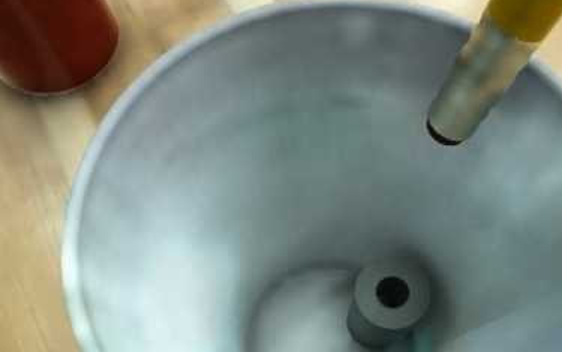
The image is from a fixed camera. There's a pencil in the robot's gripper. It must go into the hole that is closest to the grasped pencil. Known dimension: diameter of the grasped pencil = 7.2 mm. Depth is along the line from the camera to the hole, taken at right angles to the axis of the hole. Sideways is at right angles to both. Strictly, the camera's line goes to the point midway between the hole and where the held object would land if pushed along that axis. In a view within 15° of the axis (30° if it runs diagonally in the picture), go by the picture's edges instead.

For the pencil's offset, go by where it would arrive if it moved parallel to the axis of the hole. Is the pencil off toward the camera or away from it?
toward
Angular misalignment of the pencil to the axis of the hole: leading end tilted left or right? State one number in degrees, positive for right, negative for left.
-9.1
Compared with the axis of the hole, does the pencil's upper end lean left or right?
right
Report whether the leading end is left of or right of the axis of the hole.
left
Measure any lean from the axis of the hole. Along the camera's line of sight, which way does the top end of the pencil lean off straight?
Away from the camera
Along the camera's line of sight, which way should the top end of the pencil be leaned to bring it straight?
Toward the camera
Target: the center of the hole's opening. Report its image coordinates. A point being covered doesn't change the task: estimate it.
(392, 292)
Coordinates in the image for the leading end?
(443, 131)
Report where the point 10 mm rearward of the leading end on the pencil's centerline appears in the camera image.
(488, 63)
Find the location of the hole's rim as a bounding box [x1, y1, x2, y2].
[375, 276, 409, 308]
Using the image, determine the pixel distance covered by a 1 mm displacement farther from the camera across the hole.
2.6
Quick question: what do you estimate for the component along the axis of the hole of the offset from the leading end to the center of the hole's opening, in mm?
81.8
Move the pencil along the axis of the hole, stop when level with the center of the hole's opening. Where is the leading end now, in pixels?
(370, 302)
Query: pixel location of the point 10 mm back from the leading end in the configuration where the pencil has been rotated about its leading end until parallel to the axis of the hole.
(471, 66)
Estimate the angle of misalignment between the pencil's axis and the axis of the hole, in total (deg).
12.9
